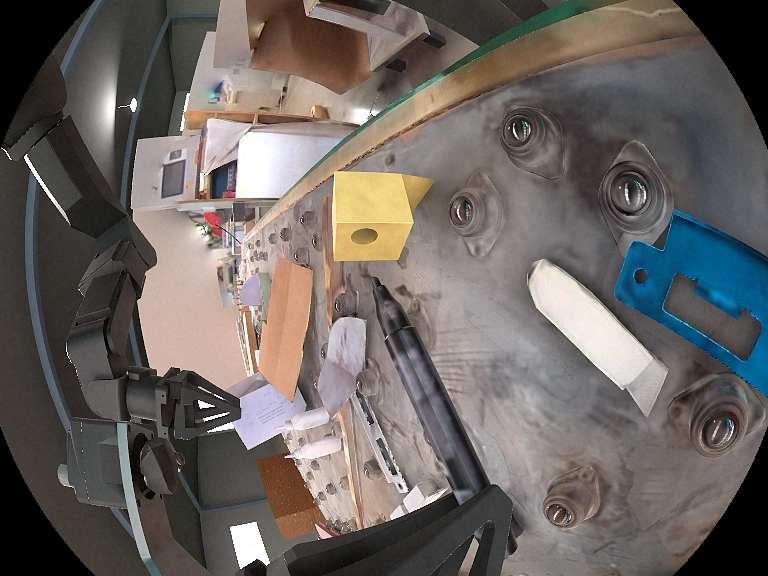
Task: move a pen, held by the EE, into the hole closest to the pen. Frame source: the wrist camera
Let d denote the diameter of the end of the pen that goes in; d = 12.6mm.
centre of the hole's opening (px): (364, 236)
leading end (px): (373, 277)
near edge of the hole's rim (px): (363, 228)
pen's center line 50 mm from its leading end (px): (419, 376)
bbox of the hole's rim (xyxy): [351, 228, 377, 244]
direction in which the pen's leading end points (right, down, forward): [-0.39, -0.82, 0.42]
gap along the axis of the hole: 23 mm
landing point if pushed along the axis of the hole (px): (368, 237)
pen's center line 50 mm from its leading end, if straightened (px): (387, 385)
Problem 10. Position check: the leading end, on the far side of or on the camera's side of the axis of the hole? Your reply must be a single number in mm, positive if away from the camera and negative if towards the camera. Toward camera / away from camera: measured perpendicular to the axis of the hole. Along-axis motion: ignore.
1
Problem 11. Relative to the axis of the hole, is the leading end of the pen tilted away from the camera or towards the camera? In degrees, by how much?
away, 1 deg
